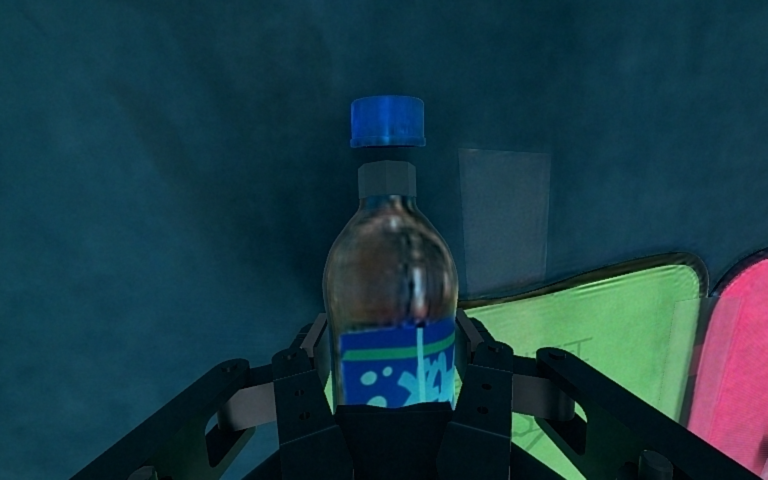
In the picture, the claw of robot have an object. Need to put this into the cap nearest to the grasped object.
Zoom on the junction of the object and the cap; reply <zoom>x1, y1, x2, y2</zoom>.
<zoom>300, 60, 570, 330</zoom>
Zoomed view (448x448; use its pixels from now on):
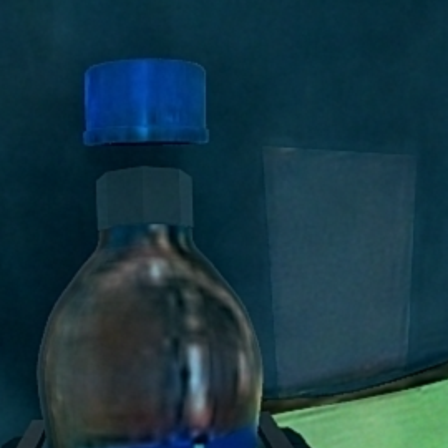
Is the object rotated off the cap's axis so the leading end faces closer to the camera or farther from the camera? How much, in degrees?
15° farther
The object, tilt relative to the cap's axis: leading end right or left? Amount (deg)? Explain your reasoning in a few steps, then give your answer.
Leading end at (143, 179)
50 mm back along its center line: (149, 362)
If it were straight, that would be at (146, 351)
The difference has a component of 2.9 px right
At about 3.51 px/mm, that's 2.9 / 3.51 = 0.8 mm
Its rear end leans asin(0.8 / 50) = 1° that way, so its leading end points left
Final answer: 1° left
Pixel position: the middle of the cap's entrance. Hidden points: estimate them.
(145, 143)
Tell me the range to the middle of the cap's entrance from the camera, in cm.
13.1 cm
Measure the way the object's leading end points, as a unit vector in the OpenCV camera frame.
[-0.03, -1.00, 0.00]
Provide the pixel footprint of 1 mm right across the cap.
3.9
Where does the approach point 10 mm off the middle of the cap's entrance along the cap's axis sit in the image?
(146, 184)
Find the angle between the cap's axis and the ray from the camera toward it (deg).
88
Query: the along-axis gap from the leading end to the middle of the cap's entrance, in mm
8.9
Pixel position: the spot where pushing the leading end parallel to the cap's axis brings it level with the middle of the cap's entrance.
(143, 144)
